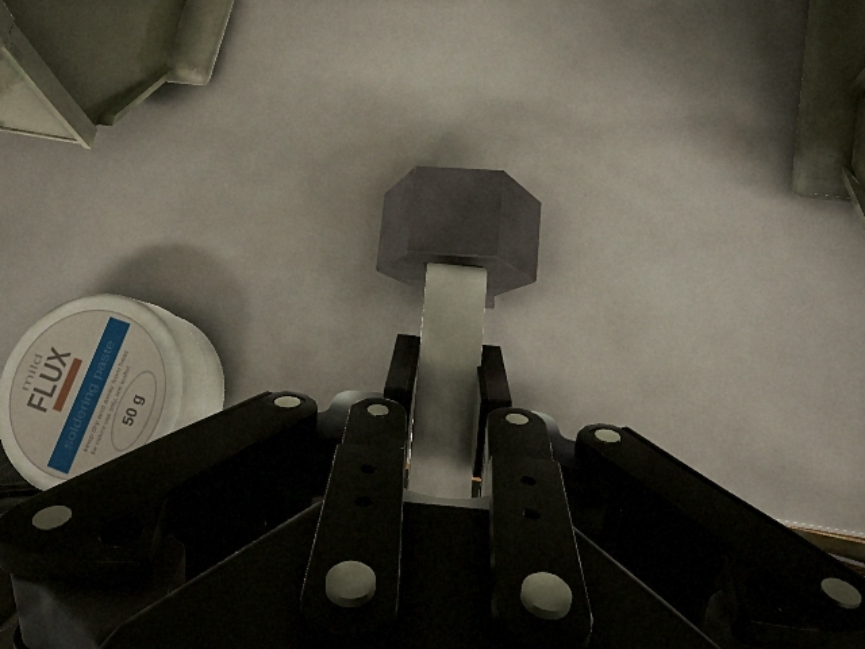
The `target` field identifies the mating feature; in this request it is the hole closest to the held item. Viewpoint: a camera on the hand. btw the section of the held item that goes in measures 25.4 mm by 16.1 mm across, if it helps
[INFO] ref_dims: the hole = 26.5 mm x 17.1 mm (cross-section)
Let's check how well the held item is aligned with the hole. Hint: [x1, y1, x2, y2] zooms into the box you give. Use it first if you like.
[240, 130, 700, 590]
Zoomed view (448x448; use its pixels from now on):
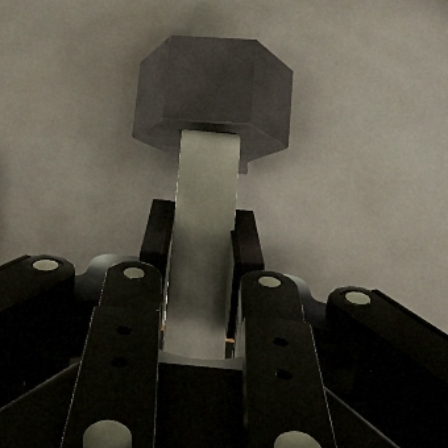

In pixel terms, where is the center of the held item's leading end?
(209,139)

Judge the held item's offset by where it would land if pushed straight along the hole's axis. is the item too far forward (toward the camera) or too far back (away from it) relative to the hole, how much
too far forward, 13.1 mm

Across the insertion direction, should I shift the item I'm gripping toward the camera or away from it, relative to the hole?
I should shift it away from the camera.

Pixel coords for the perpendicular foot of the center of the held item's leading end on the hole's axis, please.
(208,151)

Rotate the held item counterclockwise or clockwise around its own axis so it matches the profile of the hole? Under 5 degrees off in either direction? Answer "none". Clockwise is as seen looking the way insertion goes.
counterclockwise

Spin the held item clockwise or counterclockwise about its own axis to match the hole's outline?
counterclockwise

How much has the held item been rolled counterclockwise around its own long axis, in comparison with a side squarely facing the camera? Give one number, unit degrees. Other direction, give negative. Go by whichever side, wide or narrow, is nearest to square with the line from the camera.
-3

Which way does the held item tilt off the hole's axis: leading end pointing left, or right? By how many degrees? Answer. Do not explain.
0 degrees

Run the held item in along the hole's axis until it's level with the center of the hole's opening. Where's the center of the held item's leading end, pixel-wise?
(209,131)

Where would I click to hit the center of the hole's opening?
(209,143)

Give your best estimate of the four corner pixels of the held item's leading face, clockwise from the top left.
(182,126), (241,131), (232,151), (180,146)
